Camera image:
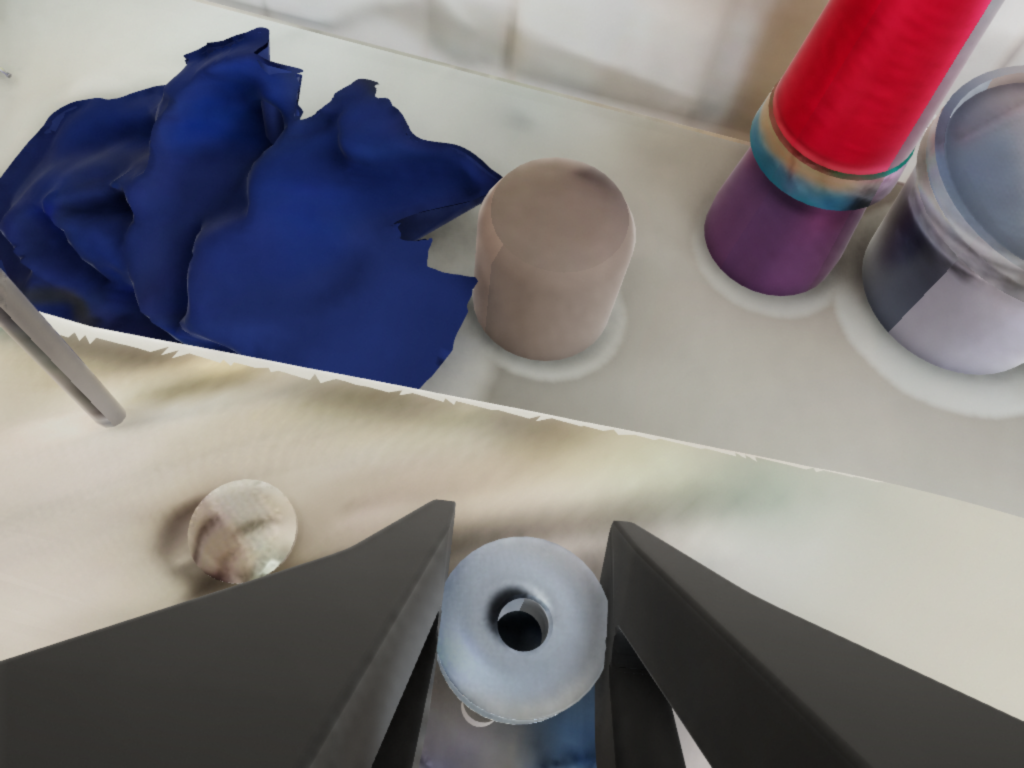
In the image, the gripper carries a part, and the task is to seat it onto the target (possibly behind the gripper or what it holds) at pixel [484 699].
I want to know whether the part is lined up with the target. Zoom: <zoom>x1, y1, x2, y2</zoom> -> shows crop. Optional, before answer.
<zoom>380, 458, 690, 768</zoom>
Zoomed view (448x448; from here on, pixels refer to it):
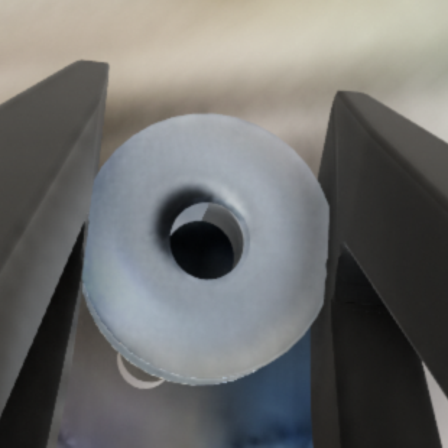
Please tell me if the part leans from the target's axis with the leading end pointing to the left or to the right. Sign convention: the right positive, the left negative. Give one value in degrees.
0.0
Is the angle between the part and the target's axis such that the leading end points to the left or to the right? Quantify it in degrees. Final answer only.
0.0°
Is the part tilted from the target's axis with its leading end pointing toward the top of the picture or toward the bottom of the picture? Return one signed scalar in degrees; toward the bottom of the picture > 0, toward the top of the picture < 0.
0.5
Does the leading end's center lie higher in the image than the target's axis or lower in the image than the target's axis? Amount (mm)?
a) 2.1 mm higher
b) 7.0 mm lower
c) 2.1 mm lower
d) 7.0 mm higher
d
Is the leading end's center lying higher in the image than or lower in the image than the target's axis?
Higher
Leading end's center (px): x=199, y=256
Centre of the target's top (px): x=150, y=349
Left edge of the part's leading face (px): x=78, y=255
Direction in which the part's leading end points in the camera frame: [-0.07, 0.42, 0.90]
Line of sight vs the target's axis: 4.8°
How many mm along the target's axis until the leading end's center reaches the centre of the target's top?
Hard to tell from nearly end-on: about 0 to 13 mm. A look from the side would help.
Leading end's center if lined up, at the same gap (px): x=155, y=341
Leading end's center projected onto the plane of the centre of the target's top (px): x=191, y=270
